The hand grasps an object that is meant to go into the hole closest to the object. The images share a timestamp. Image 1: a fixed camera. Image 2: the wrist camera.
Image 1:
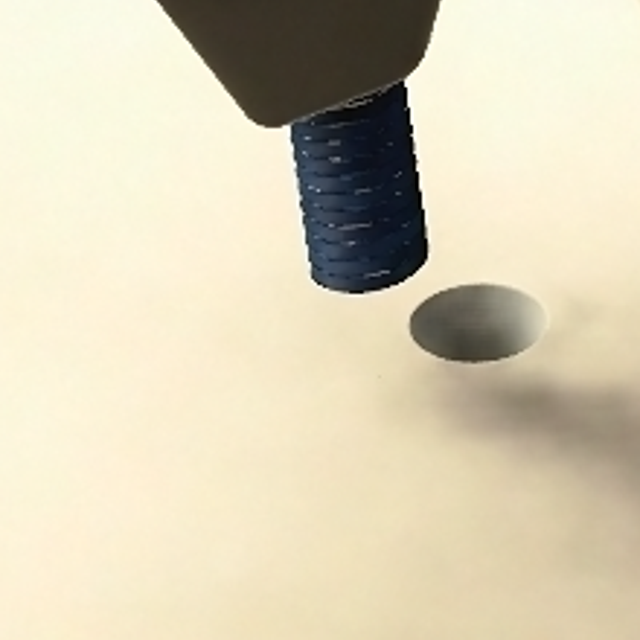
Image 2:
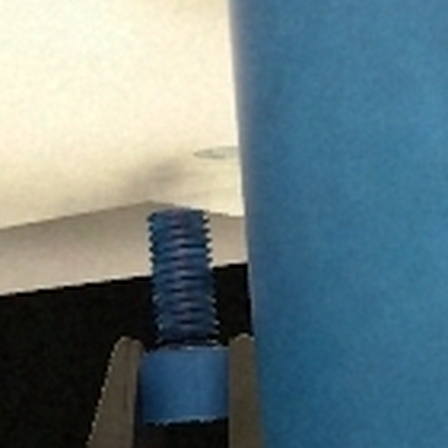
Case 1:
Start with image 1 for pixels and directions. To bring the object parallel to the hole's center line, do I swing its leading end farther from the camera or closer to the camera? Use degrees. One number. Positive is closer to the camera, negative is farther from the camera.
-2.0
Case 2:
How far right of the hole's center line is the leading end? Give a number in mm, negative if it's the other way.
-7.0
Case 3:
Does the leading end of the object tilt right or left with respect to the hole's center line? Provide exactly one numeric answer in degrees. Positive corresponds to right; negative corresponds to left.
+3.4
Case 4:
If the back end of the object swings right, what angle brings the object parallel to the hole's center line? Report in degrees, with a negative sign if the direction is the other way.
+3.4
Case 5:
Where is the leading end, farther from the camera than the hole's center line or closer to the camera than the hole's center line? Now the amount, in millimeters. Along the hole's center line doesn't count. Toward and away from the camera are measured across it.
Closer, 5.1 mm
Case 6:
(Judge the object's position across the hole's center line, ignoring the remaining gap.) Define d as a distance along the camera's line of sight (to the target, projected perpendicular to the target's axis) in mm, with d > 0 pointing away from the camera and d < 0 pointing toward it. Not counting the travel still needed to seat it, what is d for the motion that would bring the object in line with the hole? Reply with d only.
5.1
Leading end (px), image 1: (370, 262)
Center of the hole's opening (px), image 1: (478, 321)
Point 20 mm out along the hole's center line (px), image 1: (462, 72)
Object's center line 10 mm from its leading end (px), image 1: (351, 134)
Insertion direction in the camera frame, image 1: [0.07, 0.82, 0.57]
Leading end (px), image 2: (178, 216)
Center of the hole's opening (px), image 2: (226, 154)
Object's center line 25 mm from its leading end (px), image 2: (193, 418)
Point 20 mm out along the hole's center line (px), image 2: (238, 302)
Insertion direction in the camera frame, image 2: [-0.06, -0.96, 0.26]
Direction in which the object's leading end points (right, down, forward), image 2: [-0.07, -0.94, 0.32]
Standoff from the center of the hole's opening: 8.9 mm
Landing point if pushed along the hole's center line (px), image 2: (173, 149)
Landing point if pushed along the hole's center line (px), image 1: (378, 371)
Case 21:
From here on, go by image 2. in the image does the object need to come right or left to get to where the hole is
right
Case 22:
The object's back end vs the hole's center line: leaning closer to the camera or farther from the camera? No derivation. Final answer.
Closer
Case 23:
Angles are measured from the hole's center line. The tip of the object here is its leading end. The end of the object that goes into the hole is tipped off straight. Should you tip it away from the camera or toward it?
toward
